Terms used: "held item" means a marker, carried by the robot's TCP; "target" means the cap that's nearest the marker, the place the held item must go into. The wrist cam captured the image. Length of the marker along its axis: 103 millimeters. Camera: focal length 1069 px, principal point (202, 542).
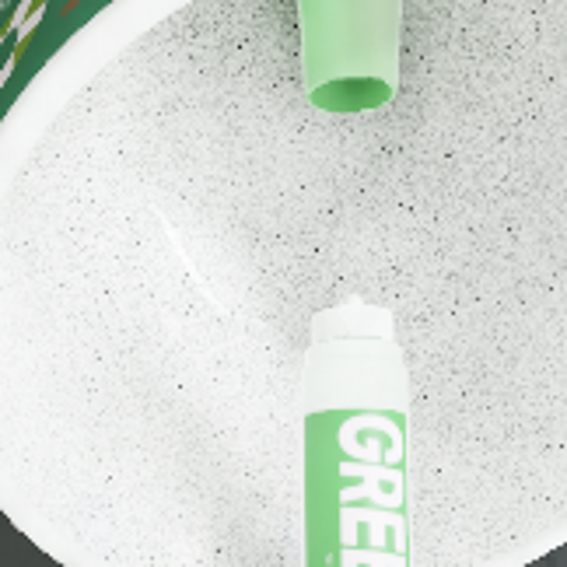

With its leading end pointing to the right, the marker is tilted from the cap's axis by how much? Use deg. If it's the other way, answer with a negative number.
-1

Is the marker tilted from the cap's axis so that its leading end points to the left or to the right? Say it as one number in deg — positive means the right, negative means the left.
-1

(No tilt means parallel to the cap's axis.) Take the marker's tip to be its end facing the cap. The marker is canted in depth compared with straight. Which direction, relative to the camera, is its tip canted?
Away from the camera

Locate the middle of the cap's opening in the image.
(350, 95)

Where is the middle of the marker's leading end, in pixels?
(351, 295)

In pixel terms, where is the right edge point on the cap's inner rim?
(392, 92)

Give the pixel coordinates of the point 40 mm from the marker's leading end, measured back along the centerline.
(355, 531)

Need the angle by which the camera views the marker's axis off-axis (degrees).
72°

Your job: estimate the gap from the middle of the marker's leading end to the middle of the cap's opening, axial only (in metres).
0.0356 m

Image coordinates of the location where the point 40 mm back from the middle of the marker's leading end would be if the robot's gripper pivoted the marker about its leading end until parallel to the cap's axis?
(352, 532)

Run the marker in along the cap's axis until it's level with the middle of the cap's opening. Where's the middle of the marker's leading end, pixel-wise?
(350, 83)
